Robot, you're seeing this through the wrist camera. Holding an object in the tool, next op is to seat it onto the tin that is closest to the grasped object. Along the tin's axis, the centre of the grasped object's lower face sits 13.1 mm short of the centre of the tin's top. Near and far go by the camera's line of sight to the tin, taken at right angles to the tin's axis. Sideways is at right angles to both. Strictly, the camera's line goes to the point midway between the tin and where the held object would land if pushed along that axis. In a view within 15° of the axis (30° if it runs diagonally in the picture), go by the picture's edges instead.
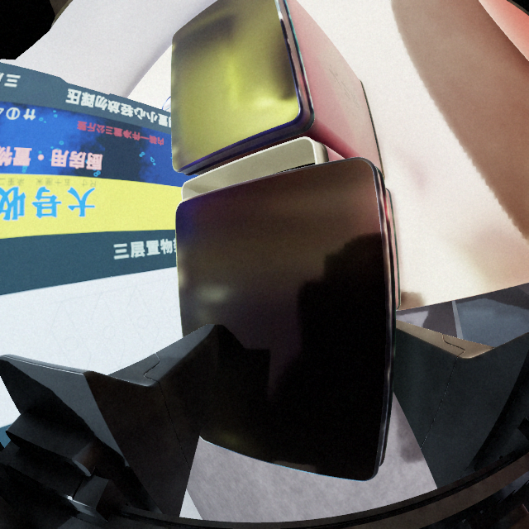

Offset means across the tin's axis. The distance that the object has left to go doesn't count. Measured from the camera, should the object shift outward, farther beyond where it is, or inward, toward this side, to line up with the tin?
Outward
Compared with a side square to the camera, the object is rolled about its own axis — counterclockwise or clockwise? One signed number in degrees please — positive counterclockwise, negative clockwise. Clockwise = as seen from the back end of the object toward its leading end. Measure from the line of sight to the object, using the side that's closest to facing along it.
-27.1
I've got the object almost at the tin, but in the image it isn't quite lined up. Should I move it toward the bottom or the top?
top
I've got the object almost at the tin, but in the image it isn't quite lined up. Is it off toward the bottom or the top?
bottom
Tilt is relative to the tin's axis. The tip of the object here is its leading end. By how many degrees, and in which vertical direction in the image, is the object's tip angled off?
3.2° down
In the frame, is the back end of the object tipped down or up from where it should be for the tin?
up
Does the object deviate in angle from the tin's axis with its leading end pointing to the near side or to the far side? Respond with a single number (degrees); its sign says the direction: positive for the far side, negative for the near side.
8.9
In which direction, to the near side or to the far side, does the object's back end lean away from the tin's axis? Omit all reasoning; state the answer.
near side
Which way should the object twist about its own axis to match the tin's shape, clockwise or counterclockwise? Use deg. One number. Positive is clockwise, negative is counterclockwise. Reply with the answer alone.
0.3
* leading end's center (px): (277,332)
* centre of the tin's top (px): (246,281)
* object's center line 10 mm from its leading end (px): (265,338)
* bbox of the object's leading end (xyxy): [187, 159, 382, 470]
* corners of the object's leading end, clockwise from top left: (187,202), (380,159), (382,470), (208,431)
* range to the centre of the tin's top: 13.2 cm
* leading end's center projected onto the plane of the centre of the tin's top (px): (293,323)
